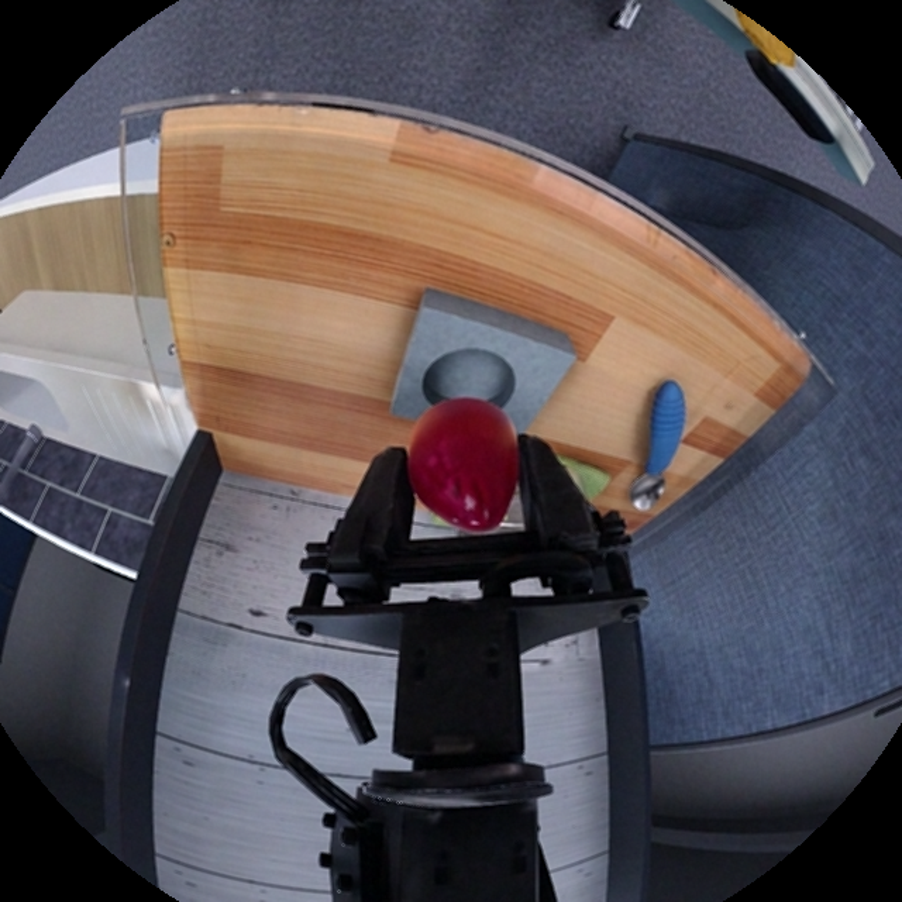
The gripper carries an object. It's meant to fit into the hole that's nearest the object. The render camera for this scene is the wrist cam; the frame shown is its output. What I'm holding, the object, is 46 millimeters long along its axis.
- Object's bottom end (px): (463, 443)
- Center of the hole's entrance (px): (469, 386)
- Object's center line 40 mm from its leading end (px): (463, 514)
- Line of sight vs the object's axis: 33°
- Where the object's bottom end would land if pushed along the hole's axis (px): (462, 387)
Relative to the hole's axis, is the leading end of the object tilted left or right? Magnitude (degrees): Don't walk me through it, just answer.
0°
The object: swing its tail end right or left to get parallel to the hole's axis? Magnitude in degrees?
0°
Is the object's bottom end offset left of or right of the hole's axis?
Left
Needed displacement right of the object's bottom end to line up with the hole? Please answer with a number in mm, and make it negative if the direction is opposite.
3.2
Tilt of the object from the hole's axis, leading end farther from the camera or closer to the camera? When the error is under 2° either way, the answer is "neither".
Farther
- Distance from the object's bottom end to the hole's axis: 3.3 mm
